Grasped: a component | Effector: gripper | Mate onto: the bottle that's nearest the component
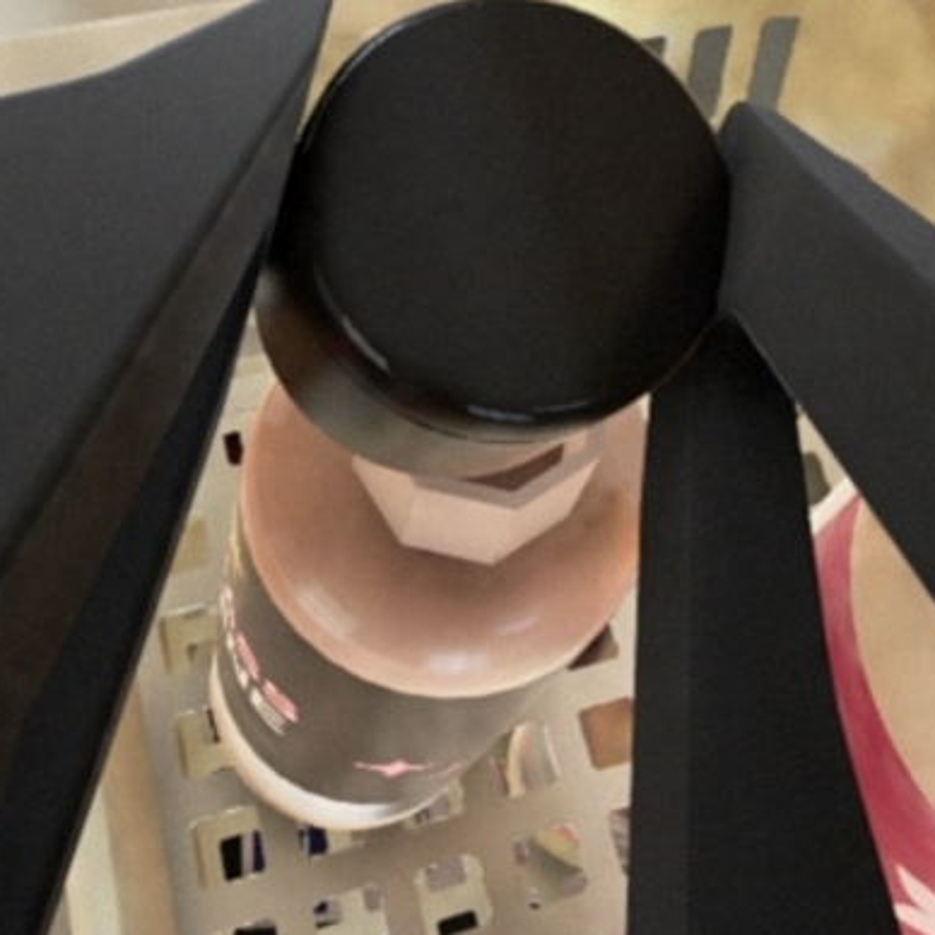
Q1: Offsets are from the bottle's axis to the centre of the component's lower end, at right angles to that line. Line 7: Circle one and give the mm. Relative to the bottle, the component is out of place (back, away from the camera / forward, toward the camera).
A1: Forward, toward the camera, 5 mm
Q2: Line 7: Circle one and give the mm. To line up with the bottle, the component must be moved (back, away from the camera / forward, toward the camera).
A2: Back, away from the camera, 5 mm
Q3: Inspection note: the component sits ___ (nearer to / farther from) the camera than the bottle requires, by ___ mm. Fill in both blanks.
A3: Nearer to, 5 mm
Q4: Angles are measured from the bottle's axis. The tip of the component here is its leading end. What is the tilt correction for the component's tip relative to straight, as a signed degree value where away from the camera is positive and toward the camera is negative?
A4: -9.2°
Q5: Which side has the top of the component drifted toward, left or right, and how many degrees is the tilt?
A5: Right, 7.3°
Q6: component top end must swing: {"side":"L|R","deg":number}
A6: {"side":"L","deg":7.3}
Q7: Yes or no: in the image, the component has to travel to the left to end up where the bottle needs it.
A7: No
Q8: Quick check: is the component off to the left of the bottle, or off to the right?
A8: It's off to the left.
